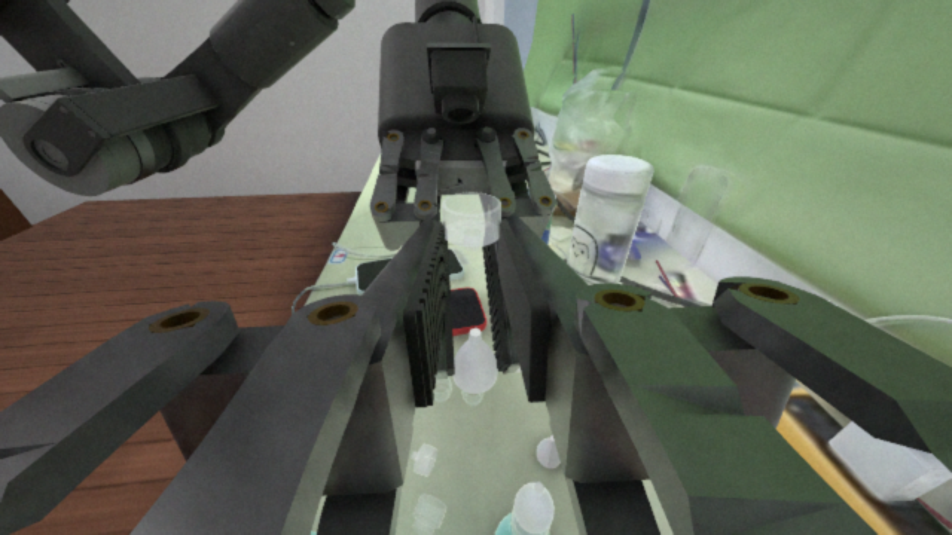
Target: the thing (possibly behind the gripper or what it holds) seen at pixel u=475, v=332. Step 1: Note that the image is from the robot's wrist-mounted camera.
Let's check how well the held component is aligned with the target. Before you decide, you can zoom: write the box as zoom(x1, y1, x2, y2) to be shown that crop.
zoom(390, 160, 610, 380)
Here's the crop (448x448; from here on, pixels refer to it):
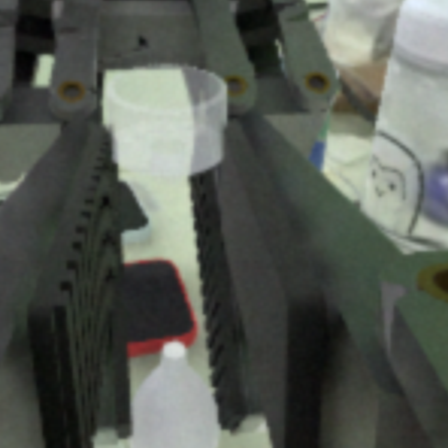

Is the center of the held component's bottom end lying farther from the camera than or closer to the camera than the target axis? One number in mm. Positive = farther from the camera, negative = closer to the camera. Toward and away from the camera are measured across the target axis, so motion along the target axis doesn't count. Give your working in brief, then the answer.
Lower end at [167, 177], target at [174, 349]
Gap along the axis ≈ 34.8 mm
Pushed straight on, it lands at [167, 324]
Its miss has a component of 25.1 px farther from the camera
Scale that way ≈ 3.58 px/mm
Offset = 25.1 / 3.58 = 7.0 mm
So: 7.0

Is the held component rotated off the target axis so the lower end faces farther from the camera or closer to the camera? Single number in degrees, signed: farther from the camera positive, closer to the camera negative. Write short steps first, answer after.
If it were straight, the held component would be seen about 59° from end-on
It's seen about 59° from end-on
Its top leans 59 - 59 = 0°
So: 0

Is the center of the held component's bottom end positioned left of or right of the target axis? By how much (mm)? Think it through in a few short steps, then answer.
Lower end at [167, 177], target at [174, 349]
Gap along the axis ≈ 34.8 mm
Pushed straight on, it lands at [167, 324]
Its miss has a component of 7.0 px left
Scale that way ≈ 5.03 px/mm
Offset = 7.0 / 5.03 = 1.4 mm
So: Left, 1.4 mm
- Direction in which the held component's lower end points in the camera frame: [0.00, 0.82, 0.57]
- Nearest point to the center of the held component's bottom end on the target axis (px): [175, 198]
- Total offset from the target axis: 7.2 mm
